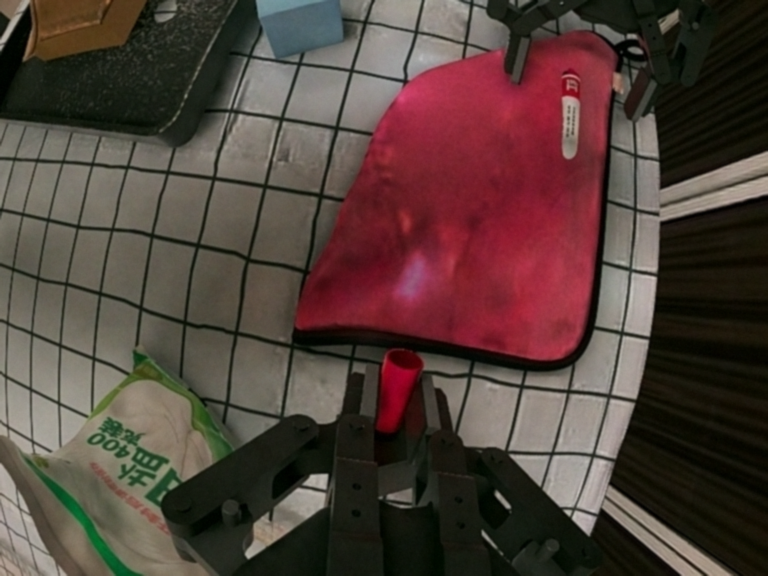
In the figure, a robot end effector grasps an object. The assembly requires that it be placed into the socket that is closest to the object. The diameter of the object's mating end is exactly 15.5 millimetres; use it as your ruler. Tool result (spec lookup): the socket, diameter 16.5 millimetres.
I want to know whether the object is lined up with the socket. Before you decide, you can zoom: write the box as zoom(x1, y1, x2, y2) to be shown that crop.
zoom(300, 340, 440, 480)
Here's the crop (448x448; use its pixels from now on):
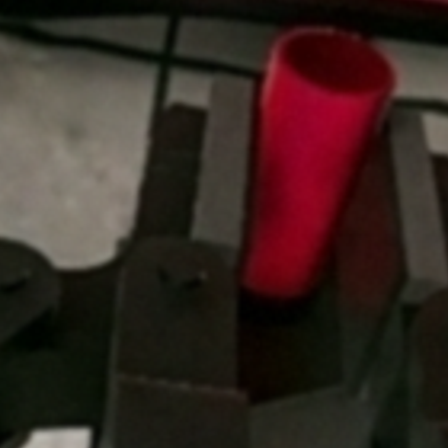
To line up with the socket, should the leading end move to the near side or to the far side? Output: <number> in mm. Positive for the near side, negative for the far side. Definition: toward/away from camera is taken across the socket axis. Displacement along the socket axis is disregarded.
0.2
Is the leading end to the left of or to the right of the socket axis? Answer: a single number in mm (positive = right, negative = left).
-0.2
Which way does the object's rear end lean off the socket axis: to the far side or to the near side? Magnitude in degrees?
5 degrees to the far side
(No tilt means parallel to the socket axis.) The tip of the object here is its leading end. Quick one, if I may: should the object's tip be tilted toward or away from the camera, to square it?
Away
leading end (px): x=271, y=267
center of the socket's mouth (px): x=268, y=283
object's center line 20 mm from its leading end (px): x=305, y=162
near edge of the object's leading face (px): x=260, y=298
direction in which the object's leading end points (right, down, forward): [-0.23, 0.90, 0.36]
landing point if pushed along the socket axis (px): x=266, y=281
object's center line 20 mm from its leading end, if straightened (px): x=304, y=170
